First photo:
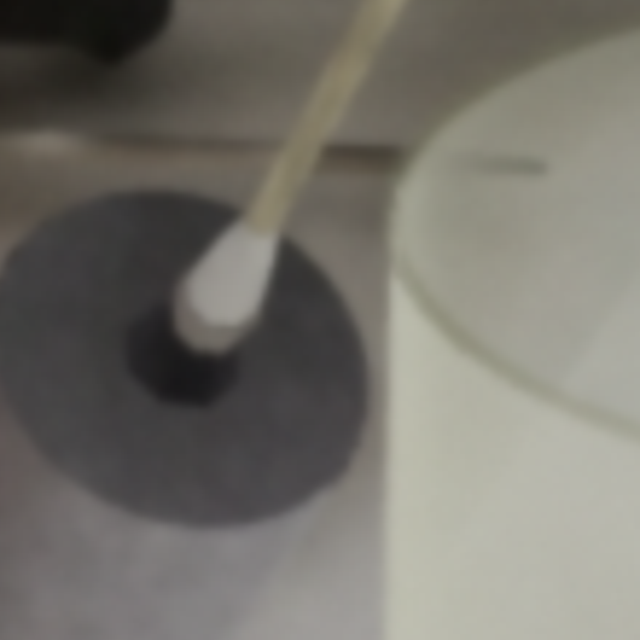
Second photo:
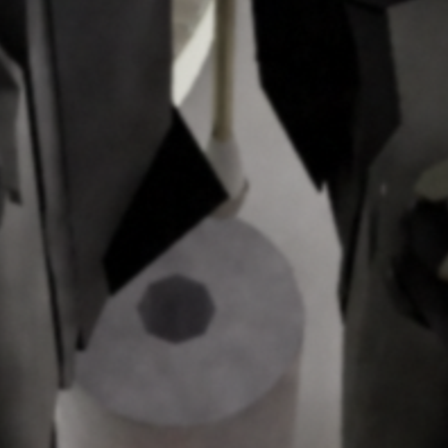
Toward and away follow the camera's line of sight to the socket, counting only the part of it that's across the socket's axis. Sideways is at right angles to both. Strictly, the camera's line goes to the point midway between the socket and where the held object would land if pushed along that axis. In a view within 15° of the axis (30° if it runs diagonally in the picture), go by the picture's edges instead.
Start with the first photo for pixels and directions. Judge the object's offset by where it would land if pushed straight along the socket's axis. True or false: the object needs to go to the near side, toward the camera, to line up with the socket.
False
